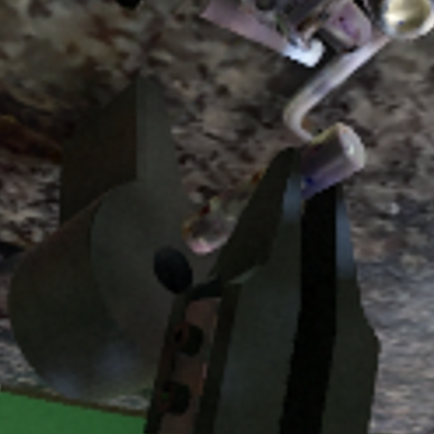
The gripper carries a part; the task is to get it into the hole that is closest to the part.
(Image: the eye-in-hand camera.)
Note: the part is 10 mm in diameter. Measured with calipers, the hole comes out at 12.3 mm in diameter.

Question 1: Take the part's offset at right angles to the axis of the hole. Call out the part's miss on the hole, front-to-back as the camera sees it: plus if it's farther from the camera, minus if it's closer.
+3.4 mm

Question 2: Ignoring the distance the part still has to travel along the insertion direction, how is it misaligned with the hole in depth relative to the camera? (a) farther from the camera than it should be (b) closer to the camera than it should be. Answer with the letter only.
a

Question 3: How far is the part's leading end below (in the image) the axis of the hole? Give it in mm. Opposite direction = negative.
-4.8

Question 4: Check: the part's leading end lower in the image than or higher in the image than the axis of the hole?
Higher
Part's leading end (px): (194, 234)
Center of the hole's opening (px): (173, 269)
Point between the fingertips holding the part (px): (313, 153)
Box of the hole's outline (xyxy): [152, 245, 192, 294]
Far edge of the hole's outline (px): (188, 261)
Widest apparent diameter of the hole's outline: 52 px
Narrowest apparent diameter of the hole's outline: 35 px
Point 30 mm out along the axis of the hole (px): (268, 218)
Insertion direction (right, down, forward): [-0.70, 0.43, 0.57]
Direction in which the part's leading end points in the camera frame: [-0.72, 0.43, 0.55]
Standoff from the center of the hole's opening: 8.0 mm
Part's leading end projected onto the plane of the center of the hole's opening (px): (171, 247)
